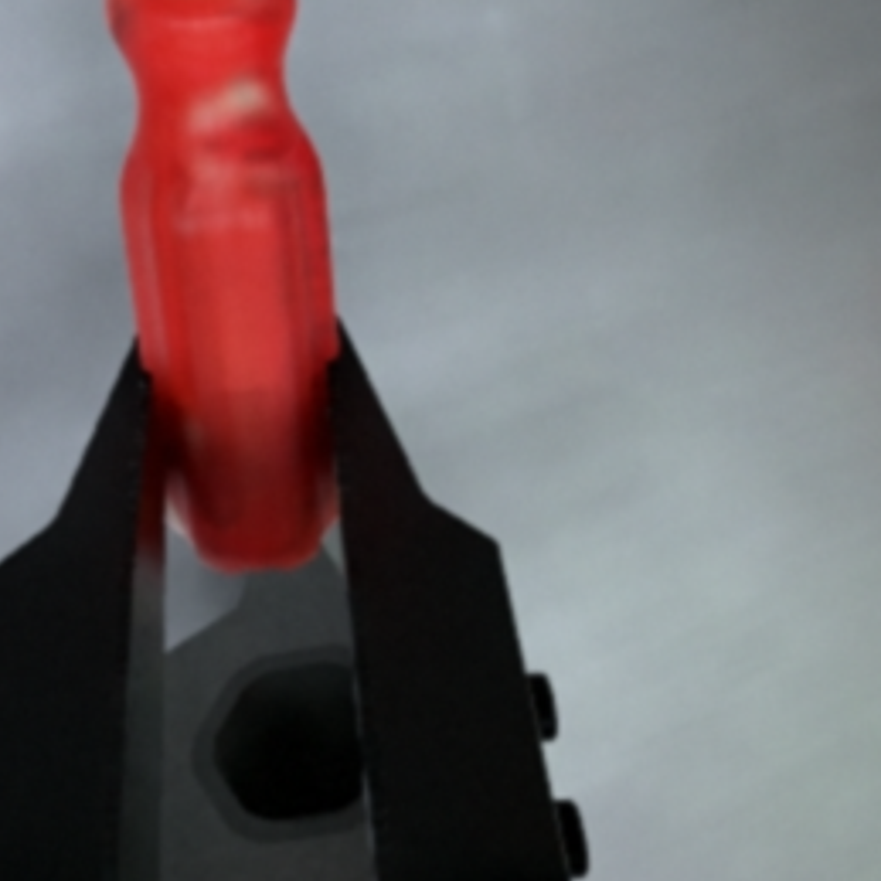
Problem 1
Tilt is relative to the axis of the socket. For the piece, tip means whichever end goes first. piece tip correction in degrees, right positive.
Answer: 8
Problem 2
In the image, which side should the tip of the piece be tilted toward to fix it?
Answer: Right
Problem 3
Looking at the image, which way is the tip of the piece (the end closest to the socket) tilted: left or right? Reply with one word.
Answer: left
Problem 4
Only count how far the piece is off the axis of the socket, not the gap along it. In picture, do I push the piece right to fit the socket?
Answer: No
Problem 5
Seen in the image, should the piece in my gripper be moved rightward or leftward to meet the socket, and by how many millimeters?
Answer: Leftward, 1.7 mm
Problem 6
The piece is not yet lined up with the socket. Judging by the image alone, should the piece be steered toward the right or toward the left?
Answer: Toward the left
